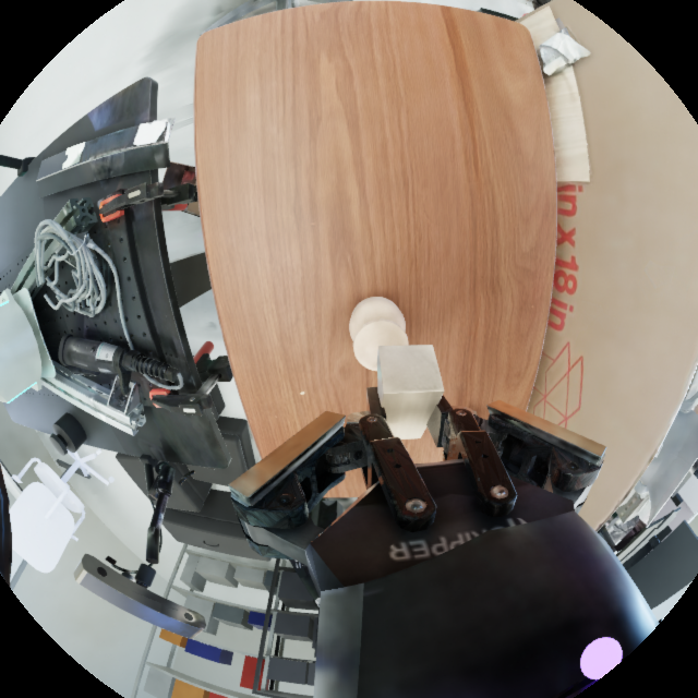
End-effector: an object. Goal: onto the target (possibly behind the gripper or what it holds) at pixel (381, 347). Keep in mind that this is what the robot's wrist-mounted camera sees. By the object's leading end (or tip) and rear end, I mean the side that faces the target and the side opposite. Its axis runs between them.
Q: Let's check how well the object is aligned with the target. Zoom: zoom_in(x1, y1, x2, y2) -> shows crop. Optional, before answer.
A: zoom_in(310, 290, 470, 450)
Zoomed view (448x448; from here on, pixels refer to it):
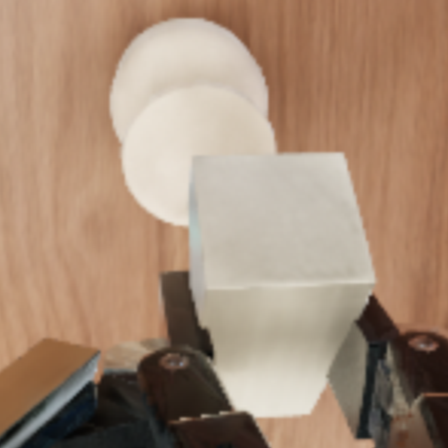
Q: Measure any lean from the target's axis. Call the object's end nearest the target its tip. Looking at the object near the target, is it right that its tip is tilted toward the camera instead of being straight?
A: Yes
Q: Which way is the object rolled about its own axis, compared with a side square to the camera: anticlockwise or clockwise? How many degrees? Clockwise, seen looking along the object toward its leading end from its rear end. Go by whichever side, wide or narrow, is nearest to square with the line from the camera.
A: 11° clockwise
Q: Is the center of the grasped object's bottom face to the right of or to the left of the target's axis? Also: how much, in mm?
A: 7.6 mm right
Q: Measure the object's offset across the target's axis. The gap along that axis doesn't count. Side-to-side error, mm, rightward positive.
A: 7.6 mm
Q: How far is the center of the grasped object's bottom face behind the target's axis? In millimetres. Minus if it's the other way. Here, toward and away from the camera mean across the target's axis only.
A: +3.0
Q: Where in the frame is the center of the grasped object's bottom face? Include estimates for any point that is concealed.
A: (250, 243)
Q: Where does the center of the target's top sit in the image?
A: (199, 160)
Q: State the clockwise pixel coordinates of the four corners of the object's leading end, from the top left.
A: (191, 154), (344, 151), (293, 308), (177, 312)
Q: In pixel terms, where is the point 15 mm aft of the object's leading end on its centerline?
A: (258, 303)
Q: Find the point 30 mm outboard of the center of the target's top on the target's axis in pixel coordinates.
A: (209, 215)
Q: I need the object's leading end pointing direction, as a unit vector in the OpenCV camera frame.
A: [-0.01, -0.77, 0.63]
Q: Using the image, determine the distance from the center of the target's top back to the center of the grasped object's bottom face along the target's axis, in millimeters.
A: 40.5
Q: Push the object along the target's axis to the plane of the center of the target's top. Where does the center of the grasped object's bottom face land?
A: (230, 163)
